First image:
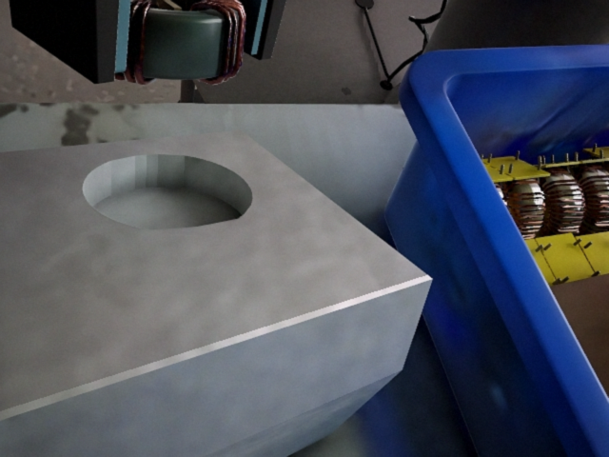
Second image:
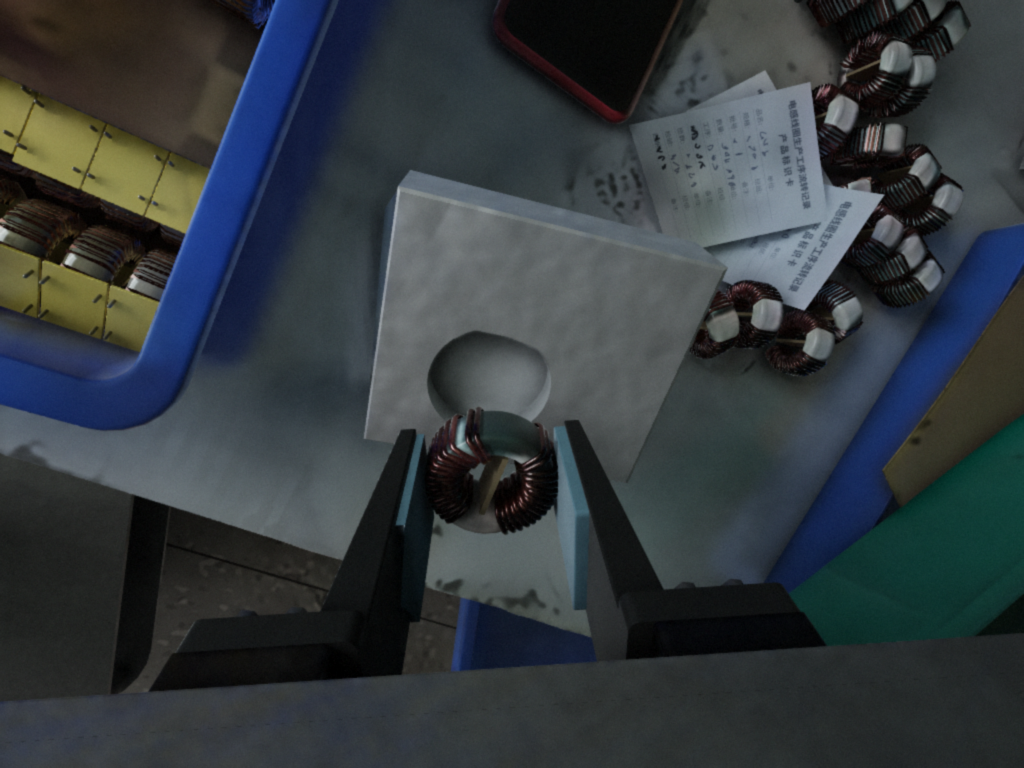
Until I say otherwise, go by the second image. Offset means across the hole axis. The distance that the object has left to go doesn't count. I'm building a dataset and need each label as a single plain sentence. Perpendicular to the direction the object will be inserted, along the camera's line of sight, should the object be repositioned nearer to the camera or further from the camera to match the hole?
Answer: It should be repositioned nearer to the camera.
